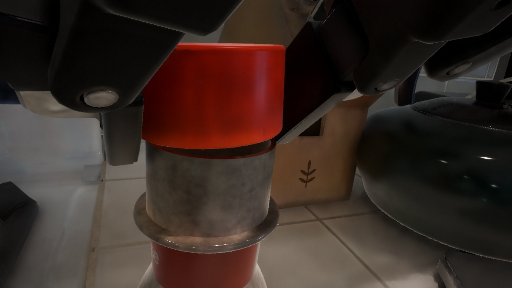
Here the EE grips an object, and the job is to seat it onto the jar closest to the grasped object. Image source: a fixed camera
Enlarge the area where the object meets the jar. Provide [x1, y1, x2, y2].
[110, 0, 350, 240]
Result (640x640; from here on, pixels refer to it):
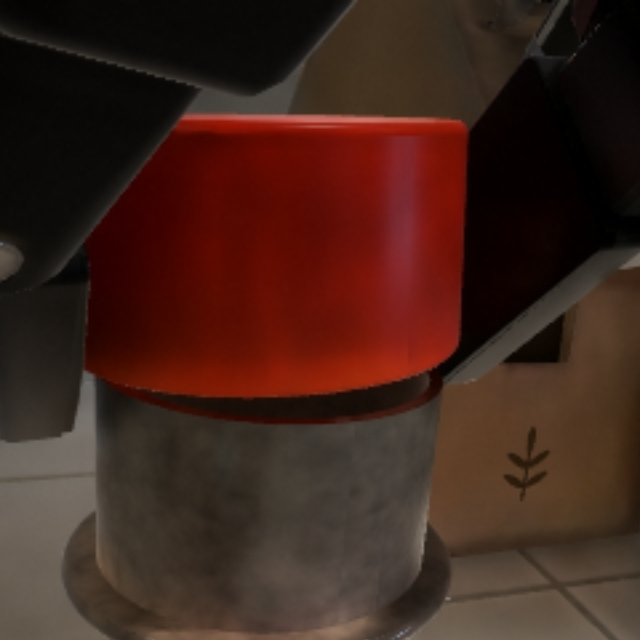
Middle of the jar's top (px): (274, 364)
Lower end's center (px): (268, 337)
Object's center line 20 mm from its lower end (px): (263, 152)
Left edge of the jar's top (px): (96, 353)
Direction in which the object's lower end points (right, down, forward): [-0.01, 0.95, 0.31]
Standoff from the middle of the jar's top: 2.4 mm
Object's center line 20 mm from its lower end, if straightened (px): (279, 152)
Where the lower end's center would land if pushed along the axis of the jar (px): (267, 357)
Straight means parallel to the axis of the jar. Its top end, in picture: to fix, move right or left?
right
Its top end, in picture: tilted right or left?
left
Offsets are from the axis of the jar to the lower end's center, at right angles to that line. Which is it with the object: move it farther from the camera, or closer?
Move it closer to the camera, 2.2 mm.
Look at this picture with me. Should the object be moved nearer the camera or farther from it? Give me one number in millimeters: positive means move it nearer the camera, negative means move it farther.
+2.2 mm
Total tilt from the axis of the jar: 5°
